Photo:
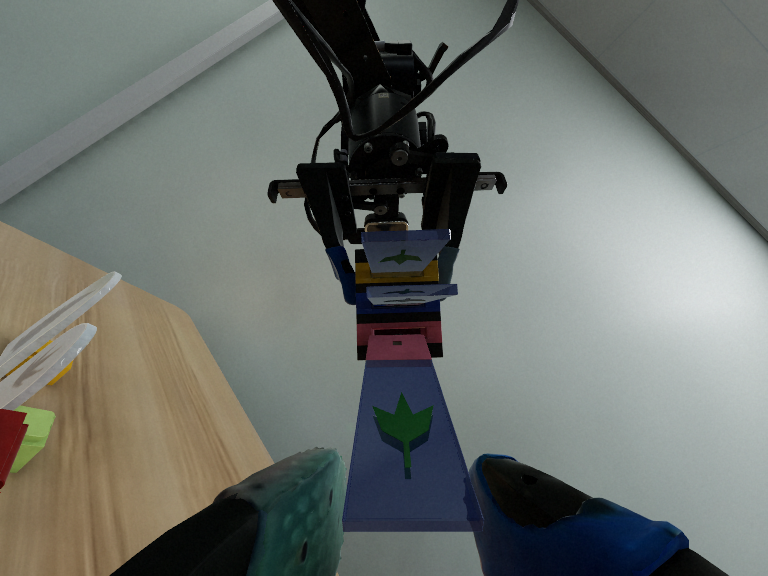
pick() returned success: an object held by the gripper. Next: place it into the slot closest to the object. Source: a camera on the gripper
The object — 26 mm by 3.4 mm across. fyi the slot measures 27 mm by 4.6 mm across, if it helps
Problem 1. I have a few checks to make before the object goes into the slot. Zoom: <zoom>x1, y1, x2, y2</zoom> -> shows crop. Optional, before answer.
<zoom>130, 126, 580, 576</zoom>
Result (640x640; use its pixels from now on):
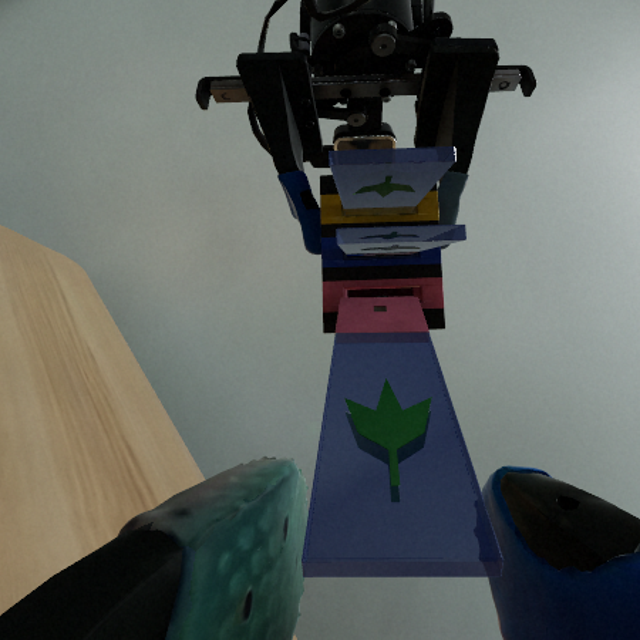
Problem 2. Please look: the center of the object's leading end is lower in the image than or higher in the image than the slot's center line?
Lower
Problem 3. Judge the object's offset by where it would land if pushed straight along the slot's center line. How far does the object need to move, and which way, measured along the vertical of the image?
1.6 mm toward the top
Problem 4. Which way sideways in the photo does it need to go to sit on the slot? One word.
right
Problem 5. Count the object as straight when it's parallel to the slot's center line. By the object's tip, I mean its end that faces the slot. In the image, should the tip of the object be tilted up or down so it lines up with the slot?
down
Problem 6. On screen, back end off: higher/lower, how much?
Lower, 21°
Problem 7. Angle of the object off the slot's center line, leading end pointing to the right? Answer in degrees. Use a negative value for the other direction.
0
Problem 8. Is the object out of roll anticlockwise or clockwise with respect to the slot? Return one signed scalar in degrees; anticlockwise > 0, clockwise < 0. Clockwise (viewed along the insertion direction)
0
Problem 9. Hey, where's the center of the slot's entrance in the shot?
(383, 294)
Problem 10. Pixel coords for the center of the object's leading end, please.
(379, 301)
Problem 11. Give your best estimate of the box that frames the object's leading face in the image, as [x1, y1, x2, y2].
[340, 296, 418, 306]
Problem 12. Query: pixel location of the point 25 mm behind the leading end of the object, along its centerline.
(382, 343)
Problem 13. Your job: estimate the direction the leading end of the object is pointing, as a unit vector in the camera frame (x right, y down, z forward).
[0.01, -0.26, 0.97]
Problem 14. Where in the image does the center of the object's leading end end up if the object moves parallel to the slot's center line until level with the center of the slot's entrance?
(377, 299)
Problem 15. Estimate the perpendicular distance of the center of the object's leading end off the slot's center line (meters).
0.0027
